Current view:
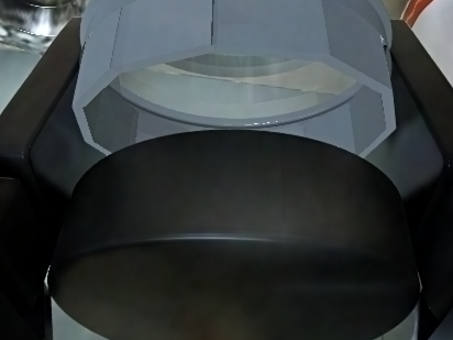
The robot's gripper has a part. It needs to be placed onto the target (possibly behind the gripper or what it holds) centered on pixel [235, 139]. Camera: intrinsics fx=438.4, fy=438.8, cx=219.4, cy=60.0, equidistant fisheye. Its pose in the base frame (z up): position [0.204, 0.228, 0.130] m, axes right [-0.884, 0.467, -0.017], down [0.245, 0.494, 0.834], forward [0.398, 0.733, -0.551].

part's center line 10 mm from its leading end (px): x=235, y=301
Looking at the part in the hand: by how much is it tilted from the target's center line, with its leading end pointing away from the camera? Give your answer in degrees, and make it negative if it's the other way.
+19
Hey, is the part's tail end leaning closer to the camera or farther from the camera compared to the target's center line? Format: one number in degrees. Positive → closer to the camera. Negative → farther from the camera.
+19
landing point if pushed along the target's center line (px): x=237, y=166
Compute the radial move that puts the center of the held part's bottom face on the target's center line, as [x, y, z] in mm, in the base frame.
[-4.7, -10.2, 0.0]
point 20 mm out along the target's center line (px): x=234, y=286
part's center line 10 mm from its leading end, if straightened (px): x=236, y=306
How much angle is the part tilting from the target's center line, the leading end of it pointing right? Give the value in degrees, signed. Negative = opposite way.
+1
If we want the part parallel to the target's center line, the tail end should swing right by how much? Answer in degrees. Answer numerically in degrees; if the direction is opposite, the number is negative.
+1
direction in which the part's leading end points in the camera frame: [0.04, -0.61, 0.79]
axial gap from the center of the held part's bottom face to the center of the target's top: 12.3 mm
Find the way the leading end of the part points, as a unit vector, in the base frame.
[0.13, 0.30, -0.94]
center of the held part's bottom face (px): x=236, y=241
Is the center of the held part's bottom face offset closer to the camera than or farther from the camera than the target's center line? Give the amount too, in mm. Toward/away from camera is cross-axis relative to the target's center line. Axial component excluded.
11.2 mm farther
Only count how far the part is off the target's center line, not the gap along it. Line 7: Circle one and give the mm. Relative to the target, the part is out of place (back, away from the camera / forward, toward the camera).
Back, away from the camera, 11.2 mm
